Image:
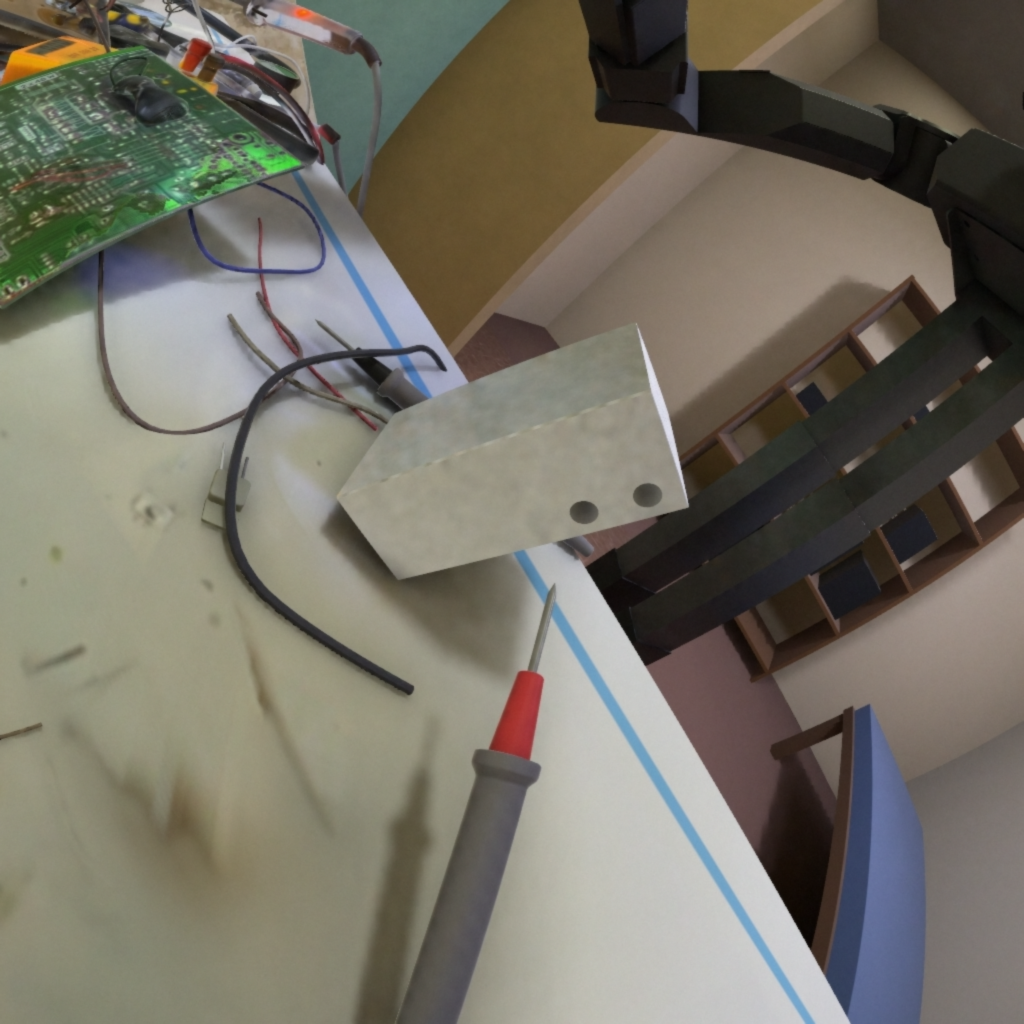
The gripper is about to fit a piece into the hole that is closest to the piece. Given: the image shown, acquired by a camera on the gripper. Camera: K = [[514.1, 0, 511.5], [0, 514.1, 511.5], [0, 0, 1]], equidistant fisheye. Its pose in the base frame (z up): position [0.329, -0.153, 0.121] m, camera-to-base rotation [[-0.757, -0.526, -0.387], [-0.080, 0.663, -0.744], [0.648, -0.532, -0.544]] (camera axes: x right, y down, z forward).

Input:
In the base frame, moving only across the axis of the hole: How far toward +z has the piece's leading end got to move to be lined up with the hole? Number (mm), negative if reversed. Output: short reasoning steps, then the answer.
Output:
Move to the right ≈ 5.3 mm, along [-0.75, 0.07, 0.66]
Move away from the viewer ≈ -1.2 mm, along [-0.66, 0.06, -0.75]
z: 5.3 × 0.66 + -1.2 × -0.75 = 4.4 mm
Answer: 4.4
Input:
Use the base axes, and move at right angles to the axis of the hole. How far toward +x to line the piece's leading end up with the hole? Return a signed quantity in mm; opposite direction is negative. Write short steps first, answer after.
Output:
Move to the right ≈ 5.3 mm, along [-0.75, 0.07, 0.66]
Move away from the viewer ≈ -1.2 mm, along [-0.66, 0.06, -0.75]
x: 5.3 × -0.75 + -1.2 × -0.66 = -3.2 mm
Answer: -3.2
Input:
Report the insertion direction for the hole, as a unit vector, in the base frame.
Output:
[-0.09, -1.00, 0.00]
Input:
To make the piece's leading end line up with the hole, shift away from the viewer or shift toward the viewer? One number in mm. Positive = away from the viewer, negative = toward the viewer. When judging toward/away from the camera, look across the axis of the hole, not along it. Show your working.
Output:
Leading end at [555, 582], hole at [584, 512]
Gap along the axis ≈ 24.6 mm
Pushed straight in, it lands at [563, 514]
Its miss has a component of 3.6 px away from the viewer
Scale that way ≈ 3.05 px/mm
Offset = 3.6 / 3.05 = 1.2 mm
Answer: -1.2
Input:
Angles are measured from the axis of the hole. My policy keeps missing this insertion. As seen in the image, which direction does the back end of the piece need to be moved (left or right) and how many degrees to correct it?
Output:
Right, 7 degrees
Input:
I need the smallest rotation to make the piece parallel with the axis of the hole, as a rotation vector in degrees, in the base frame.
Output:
[18, -2, -6]
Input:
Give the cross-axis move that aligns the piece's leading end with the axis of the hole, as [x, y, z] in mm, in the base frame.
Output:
[-3.2, 0.3, 4.4]
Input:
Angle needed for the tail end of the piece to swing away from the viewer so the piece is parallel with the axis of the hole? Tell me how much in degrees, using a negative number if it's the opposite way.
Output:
-18
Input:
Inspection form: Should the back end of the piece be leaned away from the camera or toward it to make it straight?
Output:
The back end should be leaned 18° toward the camera.
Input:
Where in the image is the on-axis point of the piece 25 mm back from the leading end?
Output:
[527, 688]
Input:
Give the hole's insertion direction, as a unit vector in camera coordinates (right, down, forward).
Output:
[0.15, -0.61, 0.78]
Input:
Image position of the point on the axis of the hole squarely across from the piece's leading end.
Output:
[579, 580]
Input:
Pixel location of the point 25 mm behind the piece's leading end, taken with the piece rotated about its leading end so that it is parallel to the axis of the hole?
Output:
[543, 675]
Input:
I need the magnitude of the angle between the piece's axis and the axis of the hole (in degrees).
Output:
19
